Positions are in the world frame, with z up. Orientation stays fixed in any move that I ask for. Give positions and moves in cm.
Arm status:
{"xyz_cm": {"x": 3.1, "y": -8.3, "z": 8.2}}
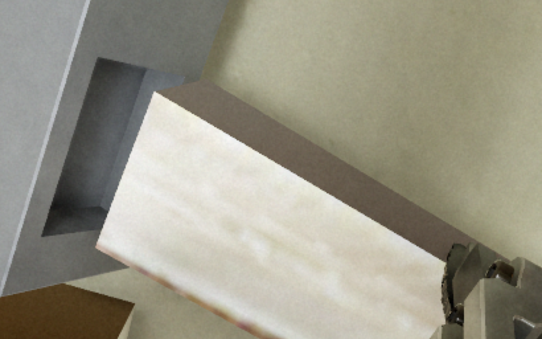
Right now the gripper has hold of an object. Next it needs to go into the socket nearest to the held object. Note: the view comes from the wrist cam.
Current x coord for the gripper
3.1
